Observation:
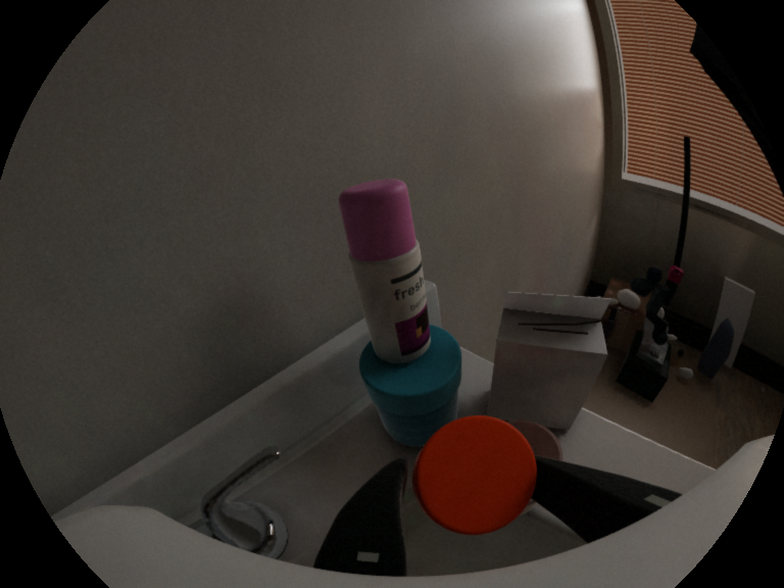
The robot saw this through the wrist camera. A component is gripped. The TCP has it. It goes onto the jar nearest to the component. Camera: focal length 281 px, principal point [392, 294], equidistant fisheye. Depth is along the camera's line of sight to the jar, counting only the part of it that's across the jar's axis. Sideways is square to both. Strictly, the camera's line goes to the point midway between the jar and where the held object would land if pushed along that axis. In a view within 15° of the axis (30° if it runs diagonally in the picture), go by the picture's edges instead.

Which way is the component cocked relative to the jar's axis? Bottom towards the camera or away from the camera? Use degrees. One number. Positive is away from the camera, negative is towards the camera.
11.2
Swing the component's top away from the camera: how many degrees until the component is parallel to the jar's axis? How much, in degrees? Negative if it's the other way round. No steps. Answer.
11.2
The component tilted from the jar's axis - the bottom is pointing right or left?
left
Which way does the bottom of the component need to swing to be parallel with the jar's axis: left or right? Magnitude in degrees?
16.7° right
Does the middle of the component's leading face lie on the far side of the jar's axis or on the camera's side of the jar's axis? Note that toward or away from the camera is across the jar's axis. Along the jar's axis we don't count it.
camera's side
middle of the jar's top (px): [521, 456]
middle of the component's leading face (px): [469, 476]
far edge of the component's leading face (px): [492, 428]
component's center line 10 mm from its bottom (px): [475, 475]
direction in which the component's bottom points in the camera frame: [0.00, 0.64, 0.77]
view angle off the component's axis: 14.7°
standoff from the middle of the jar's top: 18.6 mm
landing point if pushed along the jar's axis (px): [467, 487]
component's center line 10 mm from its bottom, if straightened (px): [471, 469]
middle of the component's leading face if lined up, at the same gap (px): [528, 442]
